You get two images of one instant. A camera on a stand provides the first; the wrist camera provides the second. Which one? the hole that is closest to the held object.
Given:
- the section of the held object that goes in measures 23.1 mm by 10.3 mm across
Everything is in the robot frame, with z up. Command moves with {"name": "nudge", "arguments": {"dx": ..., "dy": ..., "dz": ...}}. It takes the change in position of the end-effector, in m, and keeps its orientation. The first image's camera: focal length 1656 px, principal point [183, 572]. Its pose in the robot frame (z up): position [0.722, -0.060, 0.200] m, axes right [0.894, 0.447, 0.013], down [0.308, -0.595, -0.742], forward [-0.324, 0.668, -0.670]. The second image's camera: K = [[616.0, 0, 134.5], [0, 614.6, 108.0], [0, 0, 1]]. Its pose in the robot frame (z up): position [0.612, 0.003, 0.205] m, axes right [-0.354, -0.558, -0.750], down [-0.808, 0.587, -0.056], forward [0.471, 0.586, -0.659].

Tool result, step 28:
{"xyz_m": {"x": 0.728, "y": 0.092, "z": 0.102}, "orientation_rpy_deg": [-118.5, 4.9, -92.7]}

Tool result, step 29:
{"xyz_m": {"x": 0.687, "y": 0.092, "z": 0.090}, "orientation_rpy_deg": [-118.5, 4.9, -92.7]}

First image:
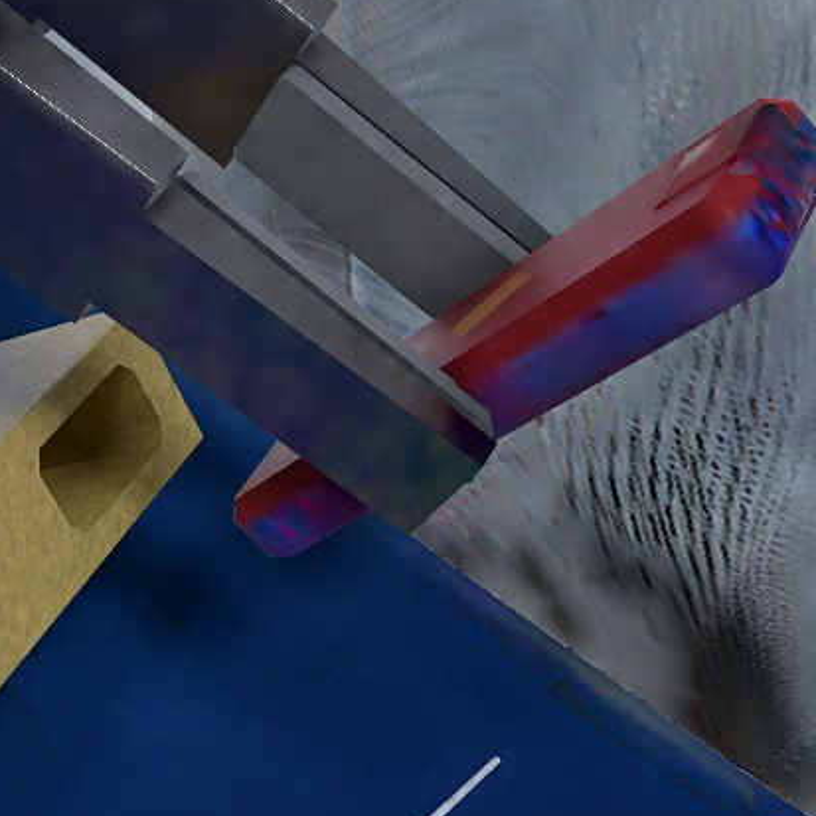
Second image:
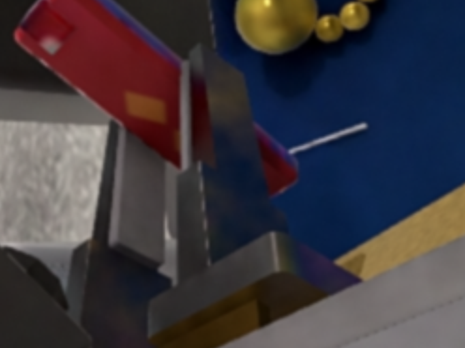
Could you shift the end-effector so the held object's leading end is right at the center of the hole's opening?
{"name": "nudge", "arguments": {"dx": -0.028, "dy": 0.001, "dz": -0.004}}
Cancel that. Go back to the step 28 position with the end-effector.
{"name": "nudge", "arguments": {"dx": 0.041, "dy": 0.000, "dz": 0.012}}
